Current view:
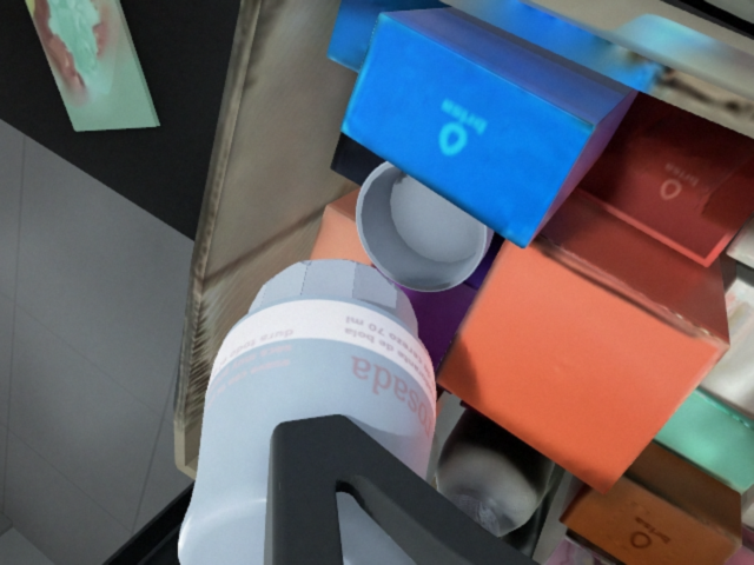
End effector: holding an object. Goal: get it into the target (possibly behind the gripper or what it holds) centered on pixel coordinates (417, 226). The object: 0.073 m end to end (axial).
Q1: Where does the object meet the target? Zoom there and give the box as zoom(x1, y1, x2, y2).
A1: zoom(180, 40, 640, 500)
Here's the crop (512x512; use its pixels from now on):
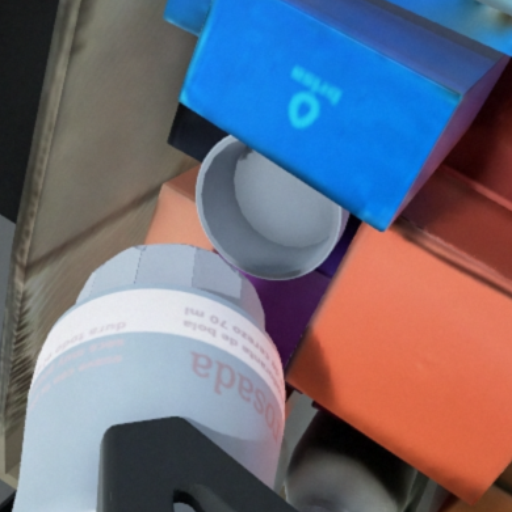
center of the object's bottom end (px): x=171, y=317
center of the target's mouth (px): x=264, y=207
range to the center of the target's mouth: 23.9 cm
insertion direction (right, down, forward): [0.45, -0.37, 0.81]
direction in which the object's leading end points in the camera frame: [0.04, -0.59, 0.81]
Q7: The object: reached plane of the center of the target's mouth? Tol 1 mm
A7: no
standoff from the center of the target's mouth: 74 mm
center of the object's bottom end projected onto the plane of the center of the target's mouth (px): x=283, y=223
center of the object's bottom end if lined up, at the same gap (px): x=146, y=294
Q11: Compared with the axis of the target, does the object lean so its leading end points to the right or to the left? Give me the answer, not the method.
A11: left
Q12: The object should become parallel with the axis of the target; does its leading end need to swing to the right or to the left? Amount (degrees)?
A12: right, 24 degrees
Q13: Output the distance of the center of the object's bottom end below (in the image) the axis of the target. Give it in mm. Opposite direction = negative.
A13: 5
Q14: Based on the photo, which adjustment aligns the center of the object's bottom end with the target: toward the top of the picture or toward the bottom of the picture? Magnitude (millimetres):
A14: up, 5 mm
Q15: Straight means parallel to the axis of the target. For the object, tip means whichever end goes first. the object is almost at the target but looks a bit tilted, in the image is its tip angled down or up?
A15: its tip is angled up.
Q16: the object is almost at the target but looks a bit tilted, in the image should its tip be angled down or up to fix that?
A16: its tip should be angled down.
